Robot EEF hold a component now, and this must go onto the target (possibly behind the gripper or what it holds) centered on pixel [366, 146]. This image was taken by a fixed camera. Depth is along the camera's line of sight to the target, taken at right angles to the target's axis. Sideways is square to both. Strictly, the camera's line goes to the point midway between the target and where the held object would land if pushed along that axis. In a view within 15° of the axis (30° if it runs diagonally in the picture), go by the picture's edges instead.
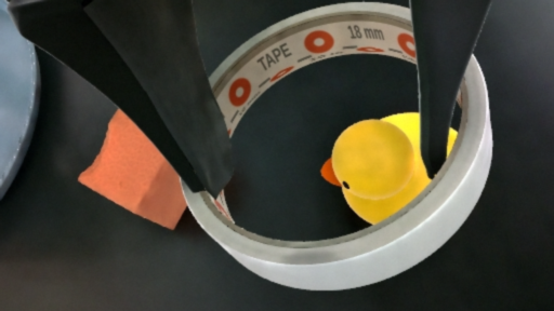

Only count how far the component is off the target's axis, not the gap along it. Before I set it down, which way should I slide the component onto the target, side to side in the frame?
Right

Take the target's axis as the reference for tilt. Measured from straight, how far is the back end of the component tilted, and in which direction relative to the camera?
13°, away from the camera

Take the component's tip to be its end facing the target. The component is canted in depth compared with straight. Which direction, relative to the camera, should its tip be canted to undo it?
Away from the camera

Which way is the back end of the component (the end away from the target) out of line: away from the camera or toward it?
Away from the camera

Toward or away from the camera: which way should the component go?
Away from the camera
